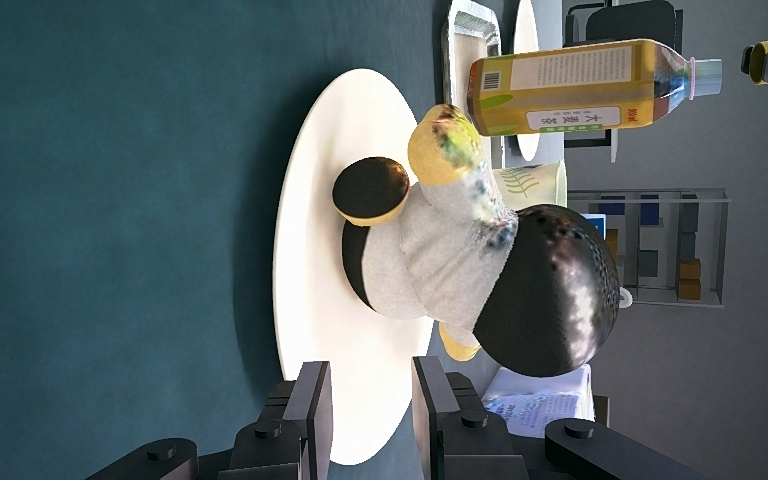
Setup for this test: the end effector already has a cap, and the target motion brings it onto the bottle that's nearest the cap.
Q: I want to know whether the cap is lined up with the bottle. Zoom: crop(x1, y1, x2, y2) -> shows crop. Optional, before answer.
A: crop(668, 20, 768, 120)
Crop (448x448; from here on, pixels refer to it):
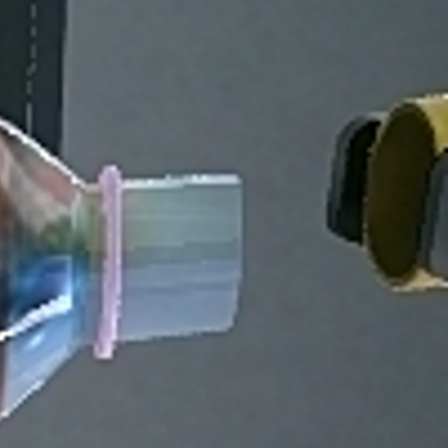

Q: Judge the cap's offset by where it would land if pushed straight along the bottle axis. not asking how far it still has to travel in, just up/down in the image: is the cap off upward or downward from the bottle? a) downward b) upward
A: b

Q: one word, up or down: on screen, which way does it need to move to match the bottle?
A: down

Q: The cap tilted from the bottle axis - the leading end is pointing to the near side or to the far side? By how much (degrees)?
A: near side, 13°

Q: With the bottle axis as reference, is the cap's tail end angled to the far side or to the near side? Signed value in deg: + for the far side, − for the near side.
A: +13

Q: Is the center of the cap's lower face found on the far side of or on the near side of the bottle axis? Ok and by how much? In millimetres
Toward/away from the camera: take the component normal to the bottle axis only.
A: Can't tell exactly from this view: probably between 17.0 mm to the near side and 9.0 mm to the far side. I'd look again from closer, or from another side.

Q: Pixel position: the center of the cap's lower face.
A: (400, 195)

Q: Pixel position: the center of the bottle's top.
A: (232, 251)

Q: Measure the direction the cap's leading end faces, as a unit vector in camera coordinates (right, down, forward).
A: [-0.98, 0.05, 0.19]

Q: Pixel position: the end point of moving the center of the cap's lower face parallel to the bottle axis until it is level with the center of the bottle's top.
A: (236, 210)
